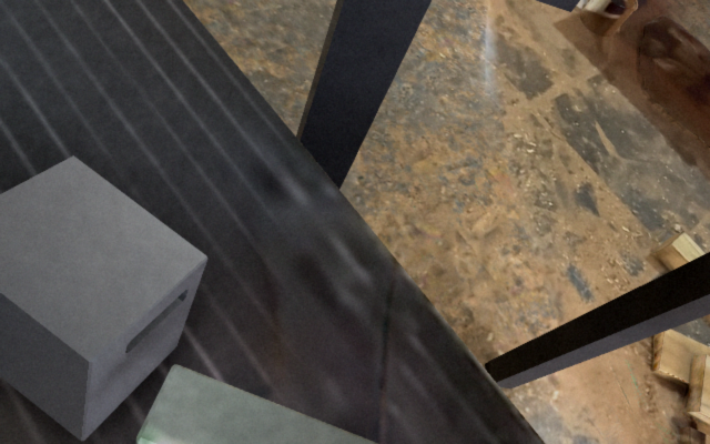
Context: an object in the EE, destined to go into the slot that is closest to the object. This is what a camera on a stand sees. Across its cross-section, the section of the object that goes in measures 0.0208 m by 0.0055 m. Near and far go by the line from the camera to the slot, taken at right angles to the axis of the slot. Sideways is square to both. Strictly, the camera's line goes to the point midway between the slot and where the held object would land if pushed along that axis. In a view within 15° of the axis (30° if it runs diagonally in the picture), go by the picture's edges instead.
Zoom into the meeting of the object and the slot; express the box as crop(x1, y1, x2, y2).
crop(0, 24, 420, 444)
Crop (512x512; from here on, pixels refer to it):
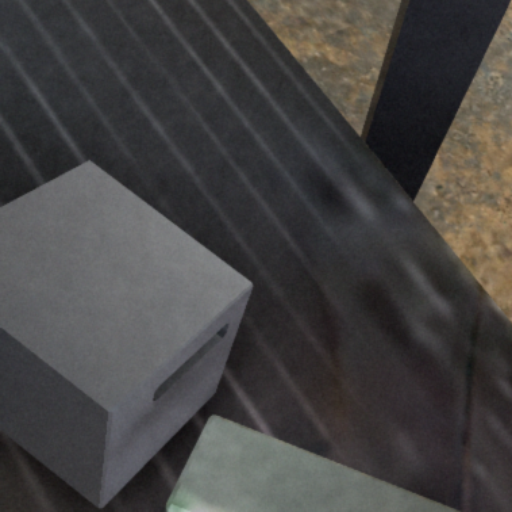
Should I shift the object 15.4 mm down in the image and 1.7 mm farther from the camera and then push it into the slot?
Not yet. That move goes the wrong way. Tilt the object's back end 15.1 degrees down in the image, pivoting on its leading end. Shift the object 15.4 mm up in the image and 1.7 mm farther from the camera. Then push it straight in.
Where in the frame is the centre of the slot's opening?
(193, 360)
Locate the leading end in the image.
(186, 460)
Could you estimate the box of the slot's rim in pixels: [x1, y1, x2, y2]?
[153, 323, 228, 401]
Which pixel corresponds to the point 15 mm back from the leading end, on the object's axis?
(257, 487)
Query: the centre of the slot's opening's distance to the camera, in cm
14.5 cm
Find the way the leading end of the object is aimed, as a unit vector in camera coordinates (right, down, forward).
[-0.93, -0.38, -0.04]
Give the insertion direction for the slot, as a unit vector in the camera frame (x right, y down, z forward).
[-0.81, -0.59, 0.06]
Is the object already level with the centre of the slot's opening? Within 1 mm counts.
no
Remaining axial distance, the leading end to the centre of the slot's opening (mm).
12.6 mm
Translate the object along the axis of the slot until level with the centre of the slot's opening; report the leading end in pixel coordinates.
(136, 421)
